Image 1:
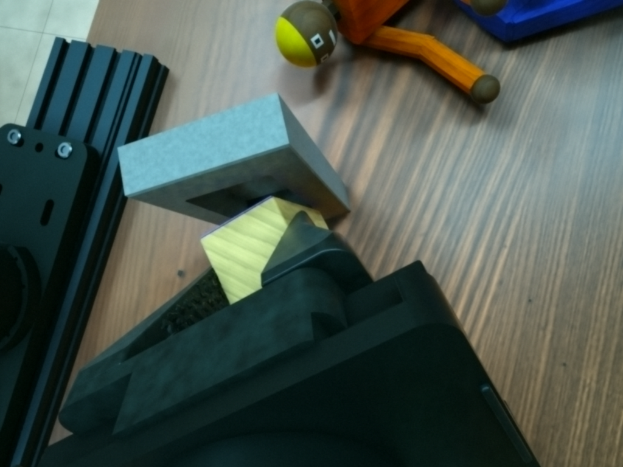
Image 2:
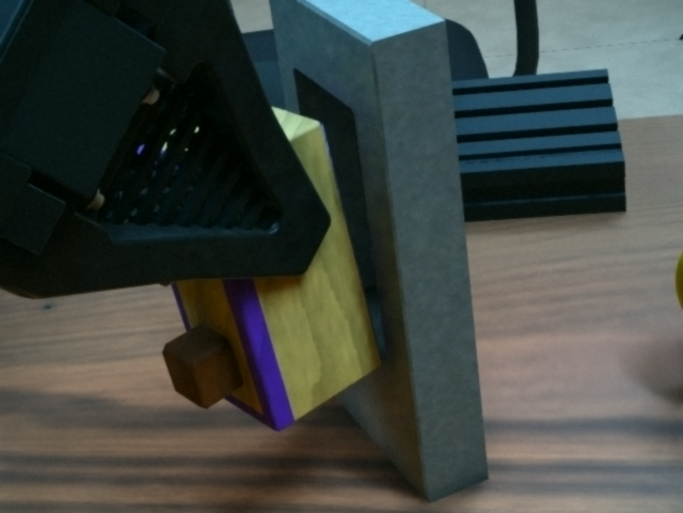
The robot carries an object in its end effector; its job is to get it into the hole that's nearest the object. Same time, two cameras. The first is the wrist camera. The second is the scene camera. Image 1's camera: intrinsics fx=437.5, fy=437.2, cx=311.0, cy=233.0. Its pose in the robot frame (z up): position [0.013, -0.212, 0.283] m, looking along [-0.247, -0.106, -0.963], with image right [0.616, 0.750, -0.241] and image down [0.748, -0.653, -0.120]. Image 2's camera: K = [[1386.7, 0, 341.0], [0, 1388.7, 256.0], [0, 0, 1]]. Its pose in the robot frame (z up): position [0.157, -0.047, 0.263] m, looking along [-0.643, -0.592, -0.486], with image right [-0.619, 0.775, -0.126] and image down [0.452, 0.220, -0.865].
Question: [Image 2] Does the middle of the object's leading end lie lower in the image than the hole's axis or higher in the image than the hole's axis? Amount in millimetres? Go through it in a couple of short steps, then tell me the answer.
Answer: Leading end at (314, 231), hole at (340, 215)
Gap along the axis ≈ 7.5 mm
Pushed straight in, it lands at (343, 221)
Its miss has a component of 6.5 px down in the image
Scale that way ≈ 4.31 px/mm
Offset = 6.5 / 4.31 = 1.5 mm
Final answer: lower, 1.5 mm

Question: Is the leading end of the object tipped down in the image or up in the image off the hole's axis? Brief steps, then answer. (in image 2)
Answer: Leading end at (314, 231)
30 mm back along its center line: (209, 291)
If it were straight, that would be at (193, 271)
The difference has a component of 23.5 px down in the image
At about 4.52 px/mm, that's 23.5 / 4.52 = 5.2 mm
Its rear end leans asin(5.2 / 30) = 10° that way, so its leading end points up in the image
Final answer: up

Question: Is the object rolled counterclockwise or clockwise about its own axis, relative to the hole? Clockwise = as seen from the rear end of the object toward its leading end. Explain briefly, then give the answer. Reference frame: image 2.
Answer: Across its leading end, its midline runs from (281, 106) to (344, 344)
Matched to the hole, that would run from (286, 107) to (340, 342)
So it's rolled about 3° counterclockwise
Final answer: counterclockwise

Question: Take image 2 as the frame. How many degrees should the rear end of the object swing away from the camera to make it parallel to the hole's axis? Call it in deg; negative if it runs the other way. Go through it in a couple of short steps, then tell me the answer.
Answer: If it were straight, the object would be seen about 72° from end-on
It's seen about 63° from end-on
Its rear end leans 72 - 63 = 9° towards the camera, so its leading end points away from the camera
Final answer: +9

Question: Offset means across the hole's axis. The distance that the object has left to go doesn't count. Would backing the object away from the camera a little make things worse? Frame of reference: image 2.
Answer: No

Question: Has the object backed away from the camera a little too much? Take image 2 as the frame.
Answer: No
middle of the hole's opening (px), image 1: (259, 205)
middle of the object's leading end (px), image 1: (267, 221)
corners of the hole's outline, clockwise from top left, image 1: (183, 200), (269, 174), (314, 208), (251, 225)
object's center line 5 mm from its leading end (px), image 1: (272, 231)
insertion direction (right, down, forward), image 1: [-0.22, -0.96, 0.18]
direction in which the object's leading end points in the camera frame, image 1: [-0.45, -0.88, 0.15]
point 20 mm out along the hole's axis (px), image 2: (261, 242)
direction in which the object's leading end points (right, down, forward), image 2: [0.77, -0.45, 0.46]
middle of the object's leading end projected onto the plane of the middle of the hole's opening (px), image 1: (263, 204)

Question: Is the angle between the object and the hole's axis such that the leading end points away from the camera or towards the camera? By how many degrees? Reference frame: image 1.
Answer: 0°

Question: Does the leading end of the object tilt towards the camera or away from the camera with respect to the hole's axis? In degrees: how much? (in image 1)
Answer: 0°
